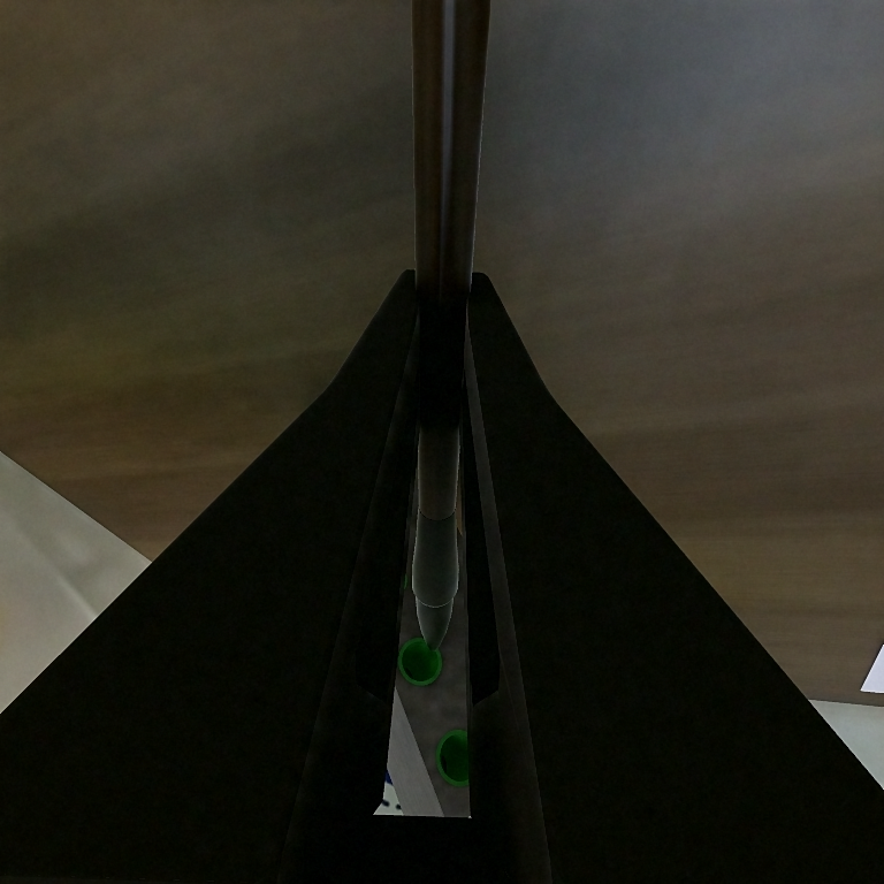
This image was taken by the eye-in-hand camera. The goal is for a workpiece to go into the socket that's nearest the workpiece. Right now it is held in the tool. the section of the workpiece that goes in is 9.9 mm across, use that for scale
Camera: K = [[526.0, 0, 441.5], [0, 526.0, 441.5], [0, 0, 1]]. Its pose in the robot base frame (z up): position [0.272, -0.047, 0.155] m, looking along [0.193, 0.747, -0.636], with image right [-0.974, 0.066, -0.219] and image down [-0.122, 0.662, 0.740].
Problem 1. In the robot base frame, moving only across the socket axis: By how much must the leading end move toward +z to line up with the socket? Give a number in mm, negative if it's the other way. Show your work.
Move to the right ≈ 0.4 mm, along [-0.90, 0.37, -0.23]
Move toward the bottom of the picture ≈ -0.4 mm, along [-0.21, 0.09, 0.97]
z: 0.4 × -0.23 + -0.4 × 0.97 = -0.5 mm
So: -0.5
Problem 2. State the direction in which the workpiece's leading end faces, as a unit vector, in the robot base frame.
[0.08, 0.99, 0.07]
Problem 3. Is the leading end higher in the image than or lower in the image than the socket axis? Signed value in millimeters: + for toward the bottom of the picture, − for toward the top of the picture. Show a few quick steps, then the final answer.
Leading end at [433, 649], socket at [420, 661]
Gap along the axis ≈ 16.0 mm
Pushed straight in, it lands at [419, 662]
Its miss has a component of 1.3 px toward the bottom of the picture
Scale that way ≈ 3.15 px/mm
Offset = 1.3 / 3.15 = 0.4 mm
So: 0.4
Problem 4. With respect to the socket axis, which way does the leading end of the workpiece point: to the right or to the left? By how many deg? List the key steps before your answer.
Leading end at [433, 649]
50 mm back along its center line: [435, 563]
If it were straight, that would be at [495, 593]
The difference has a component of 55.6 px to the left
At about 3.95 px/mm, that's 55.6 / 3.95 = 14.1 mm
Its rear end leans asin(14.1 / 50) = 16° that way, so its leading end points to the right
So: 16 degrees right
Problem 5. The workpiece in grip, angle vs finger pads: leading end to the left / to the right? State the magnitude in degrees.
0 degrees
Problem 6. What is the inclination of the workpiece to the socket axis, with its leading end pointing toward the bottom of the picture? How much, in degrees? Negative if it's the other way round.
8
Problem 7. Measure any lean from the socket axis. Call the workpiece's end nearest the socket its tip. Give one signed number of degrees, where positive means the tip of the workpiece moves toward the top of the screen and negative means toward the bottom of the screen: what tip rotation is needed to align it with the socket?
8
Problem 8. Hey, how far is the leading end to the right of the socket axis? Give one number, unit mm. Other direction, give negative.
-0.4
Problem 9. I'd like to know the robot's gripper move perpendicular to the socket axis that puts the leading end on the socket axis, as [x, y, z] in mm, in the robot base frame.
[-0.3, 0.1, -0.5]
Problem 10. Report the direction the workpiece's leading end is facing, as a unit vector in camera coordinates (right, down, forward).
[-0.02, 0.70, 0.71]
